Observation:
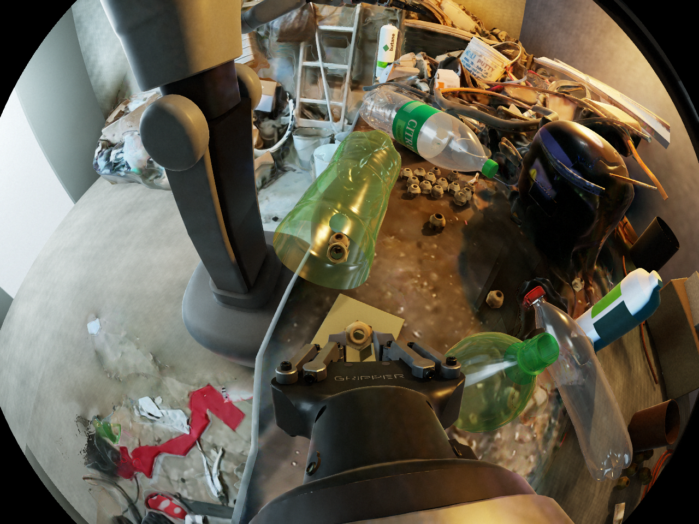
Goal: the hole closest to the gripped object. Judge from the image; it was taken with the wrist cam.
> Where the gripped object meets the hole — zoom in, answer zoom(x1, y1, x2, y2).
zoom(310, 310, 410, 410)
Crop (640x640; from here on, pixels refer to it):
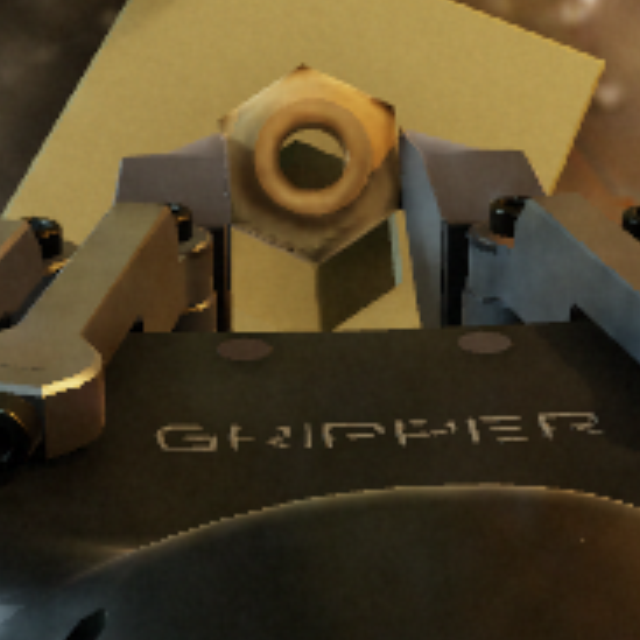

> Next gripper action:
Swing the gripped object's rear end 14 deg to the far side, pivoting on its bottom. Shift the gripped object 0.2 cm to the near side. Then slide it straight in.
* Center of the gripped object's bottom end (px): (307, 171)
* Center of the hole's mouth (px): (304, 239)
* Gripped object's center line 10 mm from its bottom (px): (310, 163)
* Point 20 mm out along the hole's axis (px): (308, 195)
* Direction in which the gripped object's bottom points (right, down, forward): [-0.01, 0.39, 0.92]
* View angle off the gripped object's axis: 7 deg
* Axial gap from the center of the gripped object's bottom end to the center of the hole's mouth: 2.4 cm
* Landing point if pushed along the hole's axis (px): (302, 224)
